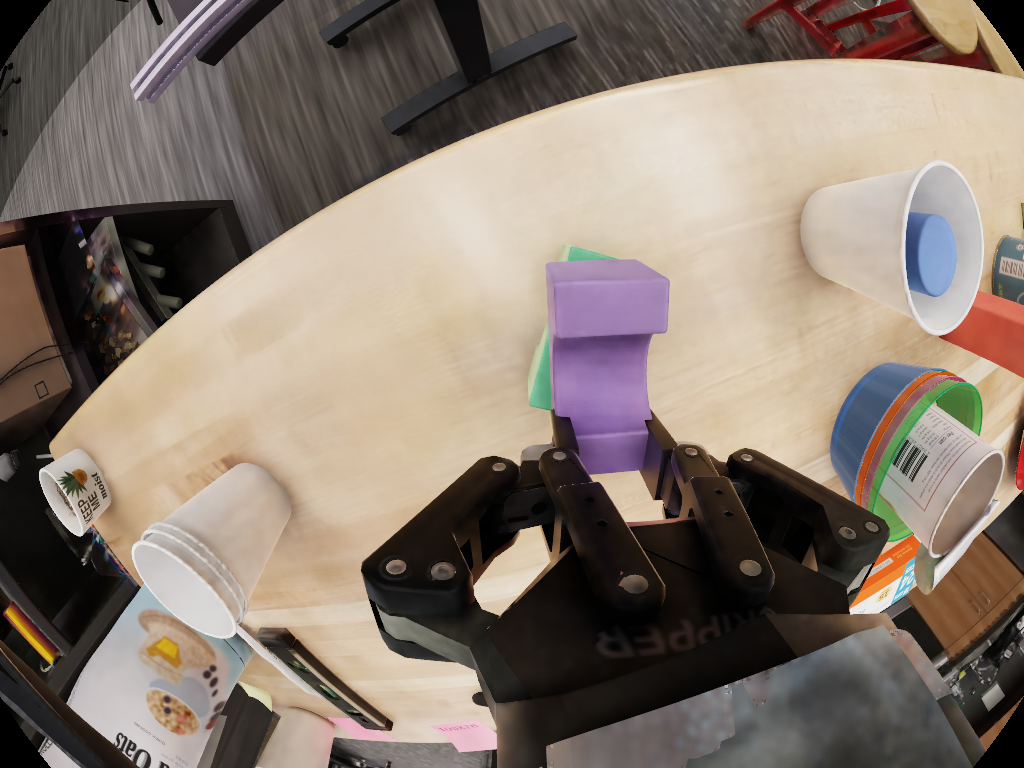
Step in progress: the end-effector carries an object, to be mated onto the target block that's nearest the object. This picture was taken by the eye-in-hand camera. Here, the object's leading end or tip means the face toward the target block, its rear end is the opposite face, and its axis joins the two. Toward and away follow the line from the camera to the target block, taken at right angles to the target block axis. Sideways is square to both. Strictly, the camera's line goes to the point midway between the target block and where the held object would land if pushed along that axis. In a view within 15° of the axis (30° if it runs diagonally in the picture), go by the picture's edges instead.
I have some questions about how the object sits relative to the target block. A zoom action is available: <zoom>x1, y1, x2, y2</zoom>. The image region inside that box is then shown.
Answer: <zoom>440, 190, 740, 490</zoom>
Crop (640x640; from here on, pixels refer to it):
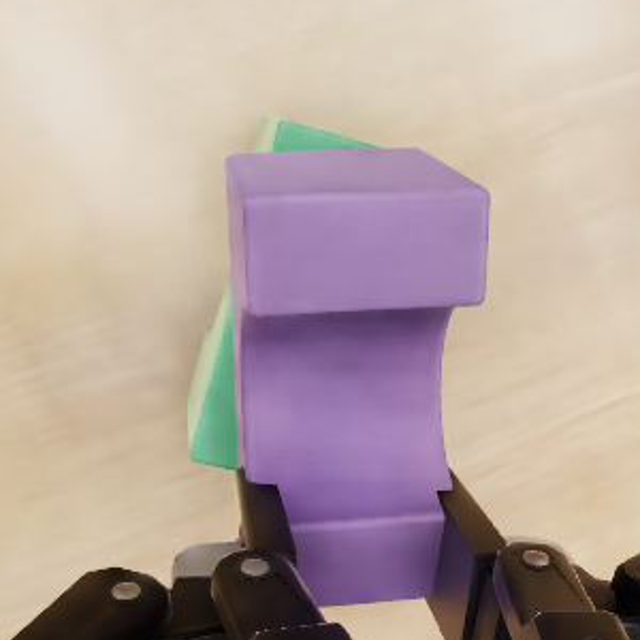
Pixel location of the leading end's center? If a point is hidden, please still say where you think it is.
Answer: x=326, y=335
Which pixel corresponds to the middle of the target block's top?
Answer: x=319, y=319
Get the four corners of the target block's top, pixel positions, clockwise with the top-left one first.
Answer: x=279, y=117, x=455, y=169, x=348, y=499, x=186, y=462
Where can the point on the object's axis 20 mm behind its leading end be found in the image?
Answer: x=345, y=376
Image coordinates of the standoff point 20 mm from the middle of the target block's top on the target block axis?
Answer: x=336, y=347
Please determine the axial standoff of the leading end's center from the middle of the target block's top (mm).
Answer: 5
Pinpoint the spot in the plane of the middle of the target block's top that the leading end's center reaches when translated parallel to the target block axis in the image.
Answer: x=322, y=329
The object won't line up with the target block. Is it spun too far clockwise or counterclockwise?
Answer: It's spun 17° too far counterclockwise.
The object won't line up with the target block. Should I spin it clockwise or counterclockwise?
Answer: Spin it 17° clockwise.
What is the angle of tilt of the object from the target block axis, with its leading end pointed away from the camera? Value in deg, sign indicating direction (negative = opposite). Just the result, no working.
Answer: -5
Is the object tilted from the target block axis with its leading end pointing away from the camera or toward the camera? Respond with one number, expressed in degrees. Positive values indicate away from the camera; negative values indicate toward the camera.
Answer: -5
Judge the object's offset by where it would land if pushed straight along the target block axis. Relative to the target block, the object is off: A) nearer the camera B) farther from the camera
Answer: B
